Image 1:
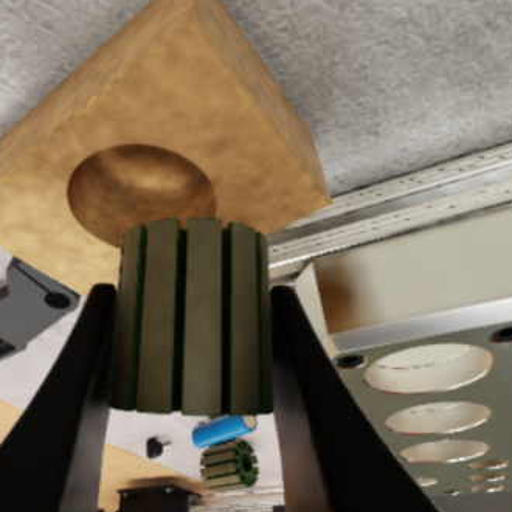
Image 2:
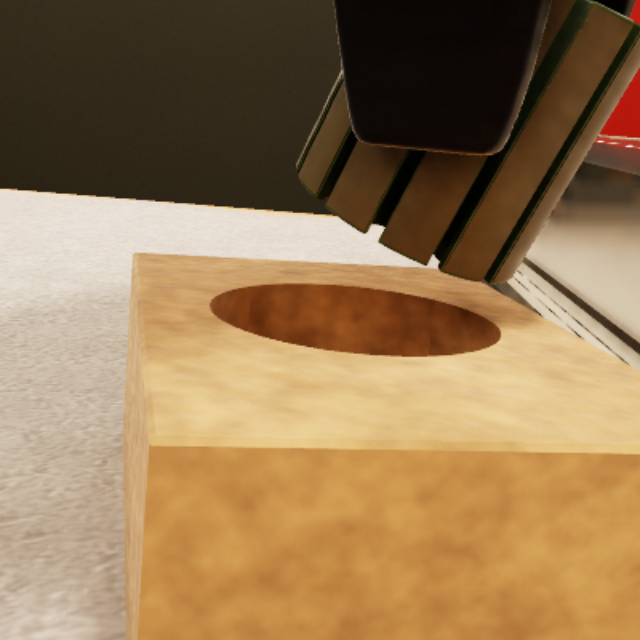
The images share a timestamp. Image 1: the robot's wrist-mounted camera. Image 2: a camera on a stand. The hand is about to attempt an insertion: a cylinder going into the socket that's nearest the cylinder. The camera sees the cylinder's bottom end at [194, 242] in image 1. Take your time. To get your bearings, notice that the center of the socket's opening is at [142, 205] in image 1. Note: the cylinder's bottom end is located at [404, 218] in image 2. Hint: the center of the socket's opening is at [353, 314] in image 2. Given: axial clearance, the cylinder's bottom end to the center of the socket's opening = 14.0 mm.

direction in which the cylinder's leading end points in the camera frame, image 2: [-0.41, 0.84, 0.36]
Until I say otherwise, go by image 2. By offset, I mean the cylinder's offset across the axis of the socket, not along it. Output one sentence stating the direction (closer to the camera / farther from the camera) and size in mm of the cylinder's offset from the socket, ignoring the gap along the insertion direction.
The cylinder is 14.6 mm farther from the camera.
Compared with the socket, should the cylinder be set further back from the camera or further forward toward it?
Further forward
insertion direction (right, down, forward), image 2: [-0.08, 0.98, 0.19]
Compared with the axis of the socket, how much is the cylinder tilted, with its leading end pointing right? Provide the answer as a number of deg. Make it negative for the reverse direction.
-21
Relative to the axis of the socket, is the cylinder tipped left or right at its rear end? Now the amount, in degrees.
right, 21 deg
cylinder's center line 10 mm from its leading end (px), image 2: [432, 165]
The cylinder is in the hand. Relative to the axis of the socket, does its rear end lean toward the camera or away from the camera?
toward
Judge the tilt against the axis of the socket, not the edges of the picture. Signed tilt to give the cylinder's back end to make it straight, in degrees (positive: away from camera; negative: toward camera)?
+9°
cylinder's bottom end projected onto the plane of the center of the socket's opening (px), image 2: [395, 299]
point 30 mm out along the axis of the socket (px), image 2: [373, 118]
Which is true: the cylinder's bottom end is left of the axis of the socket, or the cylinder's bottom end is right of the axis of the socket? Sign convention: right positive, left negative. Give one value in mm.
6.3
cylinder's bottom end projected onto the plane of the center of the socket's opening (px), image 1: [195, 207]
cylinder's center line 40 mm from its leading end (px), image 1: [190, 397]
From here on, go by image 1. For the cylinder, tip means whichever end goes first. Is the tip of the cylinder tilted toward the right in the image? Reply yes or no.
no
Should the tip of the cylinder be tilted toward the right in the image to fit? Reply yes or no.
yes
